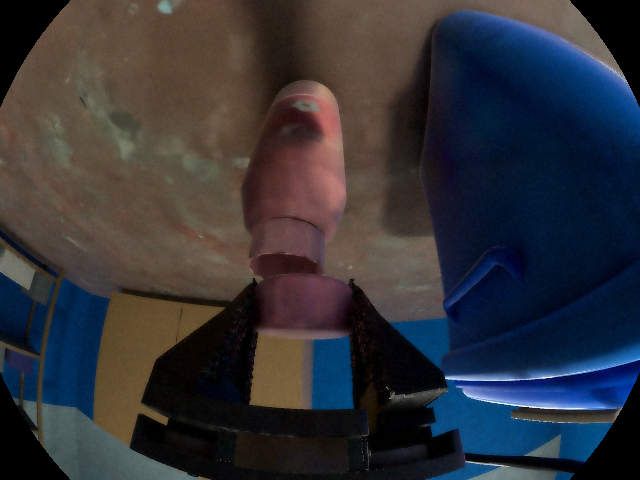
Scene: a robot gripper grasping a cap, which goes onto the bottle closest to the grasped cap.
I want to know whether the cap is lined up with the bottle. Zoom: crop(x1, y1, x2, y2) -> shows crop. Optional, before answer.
crop(200, 150, 430, 380)
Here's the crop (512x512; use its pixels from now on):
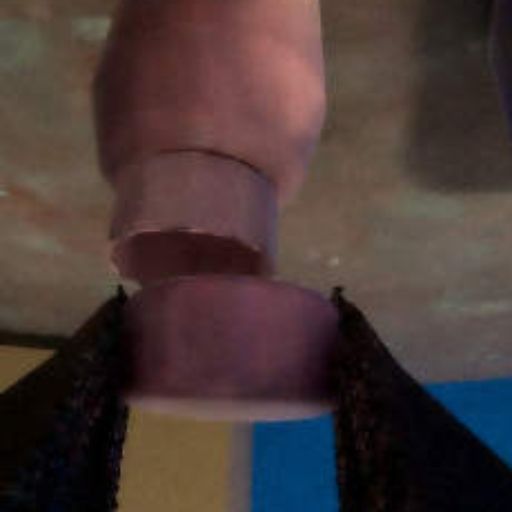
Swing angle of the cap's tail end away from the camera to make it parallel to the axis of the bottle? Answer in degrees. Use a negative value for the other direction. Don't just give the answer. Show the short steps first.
If it were straight, the cap would be seen about 71° from end-on
It's seen about 73° from end-on
Its tail end leans 73 - 71 = 2° away from the camera, so its leading end points towards the camera
Final answer: -2
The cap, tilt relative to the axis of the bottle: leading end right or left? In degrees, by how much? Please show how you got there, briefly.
Leading end at (232, 309)
20 mm back along its center line: (229, 388)
If it were straight, that would be at (228, 388)
The difference has a component of 1.1 px right
At about 4.2 px/mm, that's 1.1 / 4.2 = 0.3 mm
Its tail end leans asin(0.3 / 20) = 1° that way, so its leading end points left
Final answer: 1 degree left
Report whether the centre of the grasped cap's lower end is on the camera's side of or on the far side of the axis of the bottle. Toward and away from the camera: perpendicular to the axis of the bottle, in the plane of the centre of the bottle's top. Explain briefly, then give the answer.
Leading end at (232, 309), bottle at (189, 267)
Gap along the axis ≈ 14.0 mm
Pushed straight on, it lands at (235, 258)
Its miss has a component of 12.4 px towards the camera
Scale that way ≈ 1.51 px/mm
Offset = 12.4 / 1.51 = 8.2 mm
Final answer: Camera's side
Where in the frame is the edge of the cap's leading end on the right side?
(334, 314)
